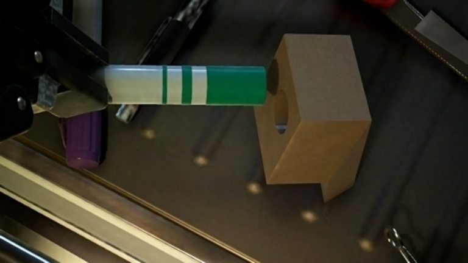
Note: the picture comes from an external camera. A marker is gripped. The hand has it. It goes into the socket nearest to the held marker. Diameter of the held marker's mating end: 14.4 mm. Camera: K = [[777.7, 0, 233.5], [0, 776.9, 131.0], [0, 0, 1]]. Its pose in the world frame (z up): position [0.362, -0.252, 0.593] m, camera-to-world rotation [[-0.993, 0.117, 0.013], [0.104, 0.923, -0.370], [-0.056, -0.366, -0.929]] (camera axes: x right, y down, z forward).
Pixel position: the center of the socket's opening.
(281, 111)
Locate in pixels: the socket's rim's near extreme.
(288, 112)
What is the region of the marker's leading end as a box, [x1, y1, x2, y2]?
[260, 66, 266, 105]
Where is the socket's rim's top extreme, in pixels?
(281, 89)
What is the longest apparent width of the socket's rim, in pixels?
45
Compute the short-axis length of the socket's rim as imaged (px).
14
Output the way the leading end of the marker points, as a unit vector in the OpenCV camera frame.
[0.99, 0.01, 0.11]
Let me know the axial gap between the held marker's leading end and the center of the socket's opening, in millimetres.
7.8
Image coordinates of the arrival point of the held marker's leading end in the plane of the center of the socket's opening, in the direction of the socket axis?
(283, 86)
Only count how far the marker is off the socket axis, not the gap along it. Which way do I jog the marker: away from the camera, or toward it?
away
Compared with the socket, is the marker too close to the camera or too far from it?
Too close
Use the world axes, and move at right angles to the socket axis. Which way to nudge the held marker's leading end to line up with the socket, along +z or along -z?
-z
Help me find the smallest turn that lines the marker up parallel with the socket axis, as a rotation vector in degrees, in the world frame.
[-1, -7, 4]
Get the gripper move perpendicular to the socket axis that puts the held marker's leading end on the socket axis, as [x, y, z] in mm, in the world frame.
[1.9, 7.6, -6.3]
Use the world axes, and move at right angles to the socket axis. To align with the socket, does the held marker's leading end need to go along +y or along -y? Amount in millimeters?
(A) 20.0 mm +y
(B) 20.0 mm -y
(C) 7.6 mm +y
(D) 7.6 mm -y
C
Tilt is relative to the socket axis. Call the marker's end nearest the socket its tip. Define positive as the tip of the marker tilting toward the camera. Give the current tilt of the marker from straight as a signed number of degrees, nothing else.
8
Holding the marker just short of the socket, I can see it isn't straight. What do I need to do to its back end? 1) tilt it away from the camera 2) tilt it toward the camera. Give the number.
2
